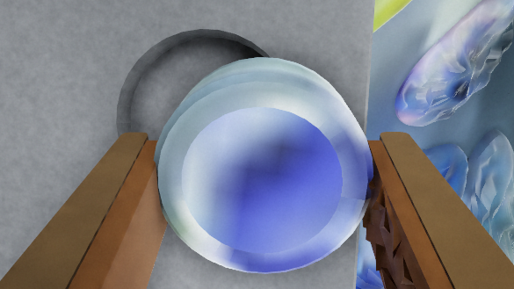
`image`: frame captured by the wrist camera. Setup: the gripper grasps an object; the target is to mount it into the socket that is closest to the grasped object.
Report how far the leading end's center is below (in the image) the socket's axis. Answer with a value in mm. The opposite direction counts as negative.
5
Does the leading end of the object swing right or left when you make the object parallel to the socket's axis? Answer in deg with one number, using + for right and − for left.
0
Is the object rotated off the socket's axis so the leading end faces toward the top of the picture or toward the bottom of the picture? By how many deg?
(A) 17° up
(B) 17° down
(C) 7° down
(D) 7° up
A
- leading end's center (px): [262, 149]
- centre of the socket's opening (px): [204, 119]
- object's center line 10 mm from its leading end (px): [261, 174]
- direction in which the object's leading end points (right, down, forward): [0.07, -0.32, 0.94]
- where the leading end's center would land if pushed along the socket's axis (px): [262, 147]
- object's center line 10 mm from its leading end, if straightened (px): [261, 154]
